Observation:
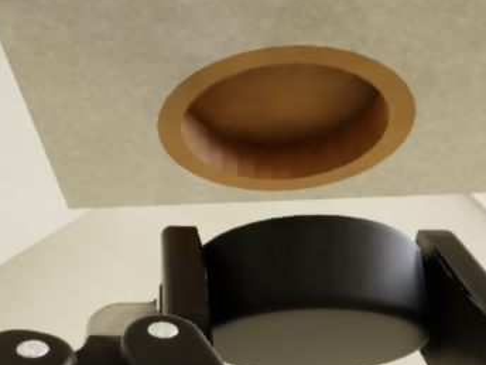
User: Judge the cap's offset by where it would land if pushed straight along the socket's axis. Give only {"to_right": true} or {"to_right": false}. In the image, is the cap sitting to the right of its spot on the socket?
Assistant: {"to_right": true}

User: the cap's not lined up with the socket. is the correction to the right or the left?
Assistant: to the left

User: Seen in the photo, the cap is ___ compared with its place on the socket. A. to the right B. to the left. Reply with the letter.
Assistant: A

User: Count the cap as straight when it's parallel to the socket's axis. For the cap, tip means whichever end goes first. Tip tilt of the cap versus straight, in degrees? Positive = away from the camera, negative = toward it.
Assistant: -4°

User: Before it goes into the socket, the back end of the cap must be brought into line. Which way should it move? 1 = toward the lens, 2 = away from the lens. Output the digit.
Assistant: 1
